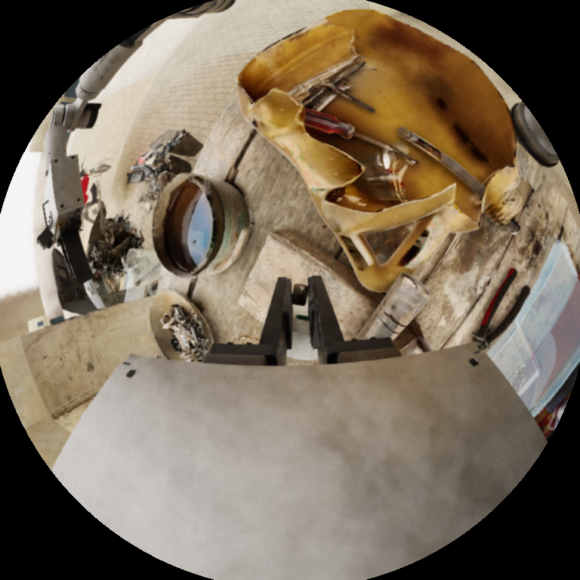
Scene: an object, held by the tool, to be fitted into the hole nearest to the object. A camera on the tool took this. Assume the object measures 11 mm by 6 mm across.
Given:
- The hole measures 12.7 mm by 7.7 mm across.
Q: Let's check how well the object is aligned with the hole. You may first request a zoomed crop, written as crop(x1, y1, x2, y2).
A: crop(260, 260, 360, 360)
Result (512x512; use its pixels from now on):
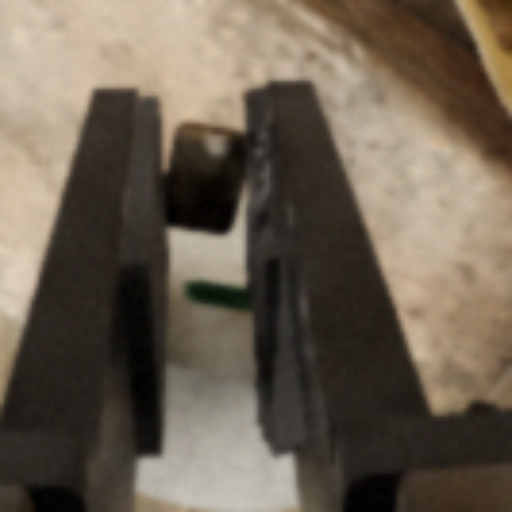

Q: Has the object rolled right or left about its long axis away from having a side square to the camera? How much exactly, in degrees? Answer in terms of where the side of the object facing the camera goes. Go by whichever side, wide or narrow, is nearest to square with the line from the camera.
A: 6.8° right

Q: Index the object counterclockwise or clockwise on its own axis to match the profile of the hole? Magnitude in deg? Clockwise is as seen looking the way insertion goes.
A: 1.4° clockwise

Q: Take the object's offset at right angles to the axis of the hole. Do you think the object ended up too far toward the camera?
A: Yes

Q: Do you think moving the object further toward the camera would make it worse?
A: Yes

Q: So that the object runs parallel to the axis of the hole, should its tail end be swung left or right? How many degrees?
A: 1.7° left

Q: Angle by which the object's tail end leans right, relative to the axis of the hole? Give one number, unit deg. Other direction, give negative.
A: +1.7

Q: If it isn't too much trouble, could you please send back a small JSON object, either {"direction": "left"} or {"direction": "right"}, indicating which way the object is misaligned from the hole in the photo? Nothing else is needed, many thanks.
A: {"direction": "left"}

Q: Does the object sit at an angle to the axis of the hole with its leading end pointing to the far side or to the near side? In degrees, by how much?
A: 10.9° to the far side

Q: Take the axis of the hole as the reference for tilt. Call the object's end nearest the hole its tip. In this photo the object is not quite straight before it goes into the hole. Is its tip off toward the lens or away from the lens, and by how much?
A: Away from the lens, 10.9°

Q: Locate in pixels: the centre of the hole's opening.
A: [229, 296]

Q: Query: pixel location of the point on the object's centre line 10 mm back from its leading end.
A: [207, 167]

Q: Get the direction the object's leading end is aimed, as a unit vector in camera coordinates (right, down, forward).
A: [-0.16, 0.87, 0.47]

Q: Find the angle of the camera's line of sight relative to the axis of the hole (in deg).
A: 65.9

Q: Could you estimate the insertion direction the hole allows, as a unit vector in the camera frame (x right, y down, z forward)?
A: [-0.16, 0.94, 0.30]

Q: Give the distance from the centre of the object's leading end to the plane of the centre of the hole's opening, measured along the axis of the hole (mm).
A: 11.1

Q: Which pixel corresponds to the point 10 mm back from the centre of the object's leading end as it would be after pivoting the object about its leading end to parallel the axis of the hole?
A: [207, 161]

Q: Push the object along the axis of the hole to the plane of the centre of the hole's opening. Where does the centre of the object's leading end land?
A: [181, 293]
